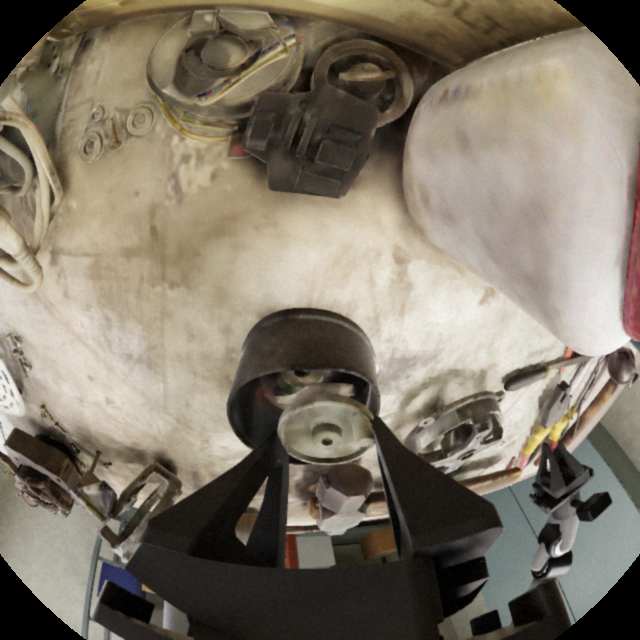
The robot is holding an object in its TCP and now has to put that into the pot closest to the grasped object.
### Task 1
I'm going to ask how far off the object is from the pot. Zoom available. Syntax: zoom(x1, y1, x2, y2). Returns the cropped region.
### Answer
zoom(150, 230, 510, 590)
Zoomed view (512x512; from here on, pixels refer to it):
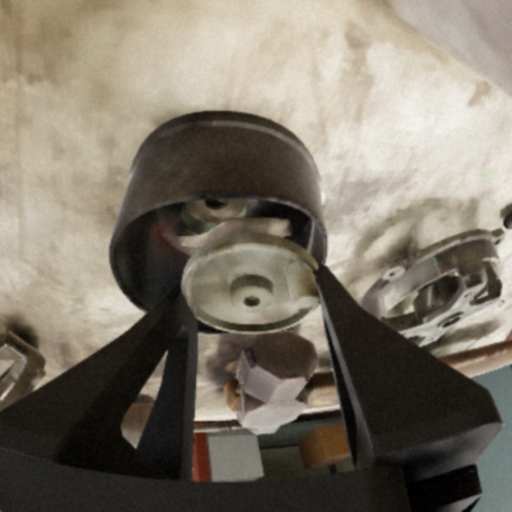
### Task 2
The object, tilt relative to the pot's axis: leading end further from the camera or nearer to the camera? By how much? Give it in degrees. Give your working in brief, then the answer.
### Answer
Leading end at (251, 282)
10 mm back along its center line: (250, 307)
If it were straight, that would be at (256, 308)
The difference has a component of 1.5 px nearer to the camera
At about 1.78 px/mm, that's 1.5 / 1.78 = 0.8 mm
Its tail end leans asin(0.8 / 10) = 5° that way, so its leading end points further from the camera
Answer: 5 deg further
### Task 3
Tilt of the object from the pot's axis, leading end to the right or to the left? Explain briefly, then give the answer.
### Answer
Leading end at (251, 282)
10 mm back along its center line: (250, 307)
If it were straight, that would be at (256, 308)
The difference has a component of 5.7 px to the left
At about 3.34 px/mm, that's 5.7 / 3.34 = 1.7 mm
Its tail end leans asin(1.7 / 10) = 10° that way, so its leading end points to the right
Answer: Right
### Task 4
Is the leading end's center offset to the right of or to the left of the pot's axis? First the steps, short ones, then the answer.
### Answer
Leading end at (251, 282), pot at (219, 277)
Gap along the axis ≈ 3.9 mm
Pushed straight in, it lands at (249, 273)
Its miss has a component of 30.6 px to the right
Scale that way ≈ 3.09 px/mm
Offset = 30.6 / 3.09 = 9.9 mm
Answer: Right
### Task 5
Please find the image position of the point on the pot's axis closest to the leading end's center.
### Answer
(220, 287)
